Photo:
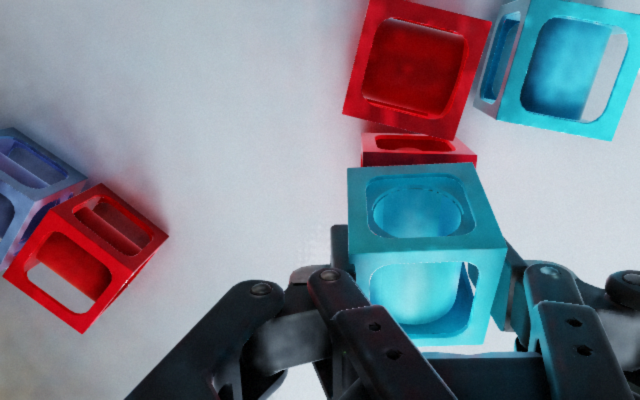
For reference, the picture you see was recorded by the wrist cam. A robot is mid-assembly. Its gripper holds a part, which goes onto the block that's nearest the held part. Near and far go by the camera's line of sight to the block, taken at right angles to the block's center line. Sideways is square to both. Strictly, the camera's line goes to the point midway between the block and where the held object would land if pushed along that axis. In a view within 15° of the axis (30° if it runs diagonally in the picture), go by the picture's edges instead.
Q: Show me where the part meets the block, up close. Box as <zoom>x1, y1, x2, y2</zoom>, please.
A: <zoom>280, 50, 560, 330</zoom>
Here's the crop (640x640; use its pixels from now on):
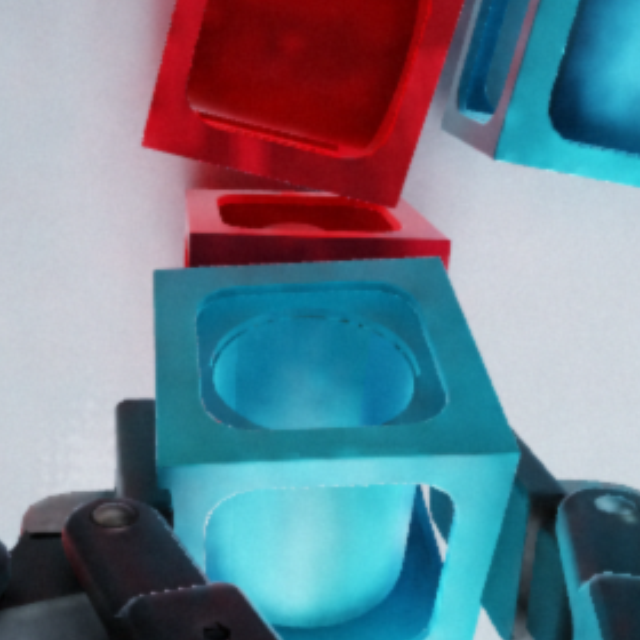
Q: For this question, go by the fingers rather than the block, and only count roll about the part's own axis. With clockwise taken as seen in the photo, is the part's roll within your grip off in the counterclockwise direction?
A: Yes
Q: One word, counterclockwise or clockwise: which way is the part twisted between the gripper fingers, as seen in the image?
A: counterclockwise
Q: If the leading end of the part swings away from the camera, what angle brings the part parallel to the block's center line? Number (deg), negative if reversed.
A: 19
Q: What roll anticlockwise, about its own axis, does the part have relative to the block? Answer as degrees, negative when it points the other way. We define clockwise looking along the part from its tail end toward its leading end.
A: 2
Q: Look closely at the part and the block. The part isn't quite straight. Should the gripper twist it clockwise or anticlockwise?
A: clockwise
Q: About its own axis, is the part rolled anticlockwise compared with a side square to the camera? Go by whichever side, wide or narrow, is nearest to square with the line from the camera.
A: No
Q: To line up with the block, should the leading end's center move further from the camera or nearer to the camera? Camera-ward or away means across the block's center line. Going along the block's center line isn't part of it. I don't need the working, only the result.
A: Further
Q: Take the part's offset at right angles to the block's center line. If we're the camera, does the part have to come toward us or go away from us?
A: away from us
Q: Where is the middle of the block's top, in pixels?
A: (311, 360)
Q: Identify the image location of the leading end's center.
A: (287, 373)
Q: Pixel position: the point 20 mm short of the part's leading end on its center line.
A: (306, 454)
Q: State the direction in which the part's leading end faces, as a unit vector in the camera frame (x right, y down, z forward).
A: [0.00, -0.60, 0.80]
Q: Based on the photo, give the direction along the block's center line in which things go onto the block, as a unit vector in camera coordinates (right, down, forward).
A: [0.07, -0.31, 0.95]
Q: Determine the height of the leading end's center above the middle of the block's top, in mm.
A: 11
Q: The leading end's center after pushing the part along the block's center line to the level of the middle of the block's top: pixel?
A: (281, 352)
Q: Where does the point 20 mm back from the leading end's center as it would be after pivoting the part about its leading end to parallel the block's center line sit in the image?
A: (301, 417)
